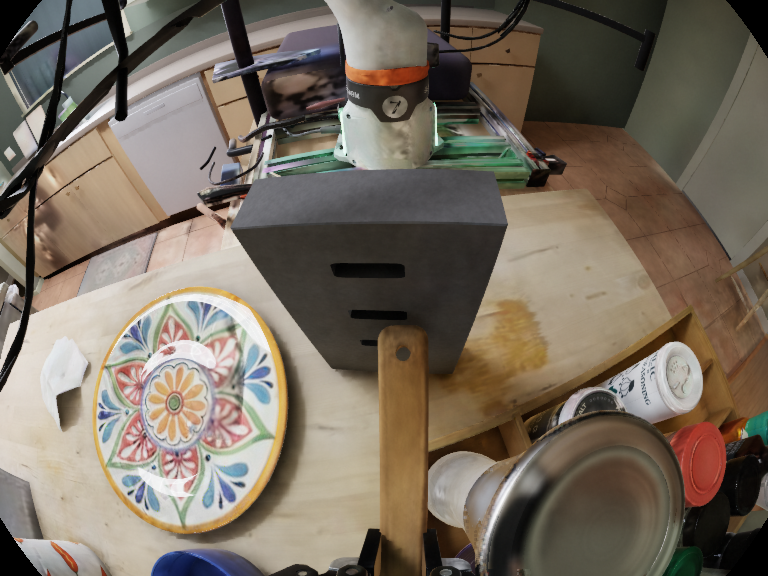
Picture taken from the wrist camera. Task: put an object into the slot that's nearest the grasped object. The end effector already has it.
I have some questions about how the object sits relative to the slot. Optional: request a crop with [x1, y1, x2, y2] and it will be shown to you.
[300, 300, 510, 510]
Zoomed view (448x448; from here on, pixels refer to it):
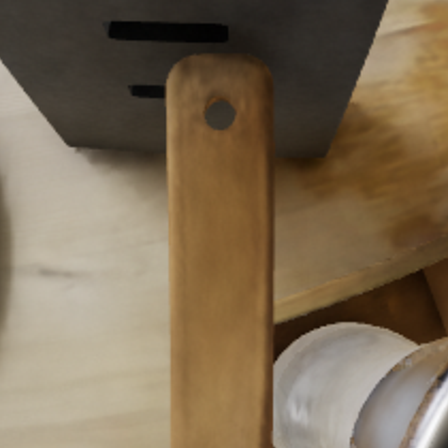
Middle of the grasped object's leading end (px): (219,56)
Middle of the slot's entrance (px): (166,32)
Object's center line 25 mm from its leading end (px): (220,154)
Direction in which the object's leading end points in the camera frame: [0.01, -0.91, 0.41]
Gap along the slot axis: 6 mm
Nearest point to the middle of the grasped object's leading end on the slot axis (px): (163,54)
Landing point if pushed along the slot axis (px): (220,34)
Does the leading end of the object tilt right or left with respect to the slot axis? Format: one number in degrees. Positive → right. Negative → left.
-4
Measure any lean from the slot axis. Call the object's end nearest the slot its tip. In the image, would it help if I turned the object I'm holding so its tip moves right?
Yes
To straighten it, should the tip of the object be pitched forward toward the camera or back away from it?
The tip should be pitched back away from the camera.
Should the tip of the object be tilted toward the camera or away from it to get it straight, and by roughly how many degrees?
Away from the camera, 8°
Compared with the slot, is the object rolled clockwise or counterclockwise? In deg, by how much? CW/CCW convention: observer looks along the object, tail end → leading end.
1° counterclockwise
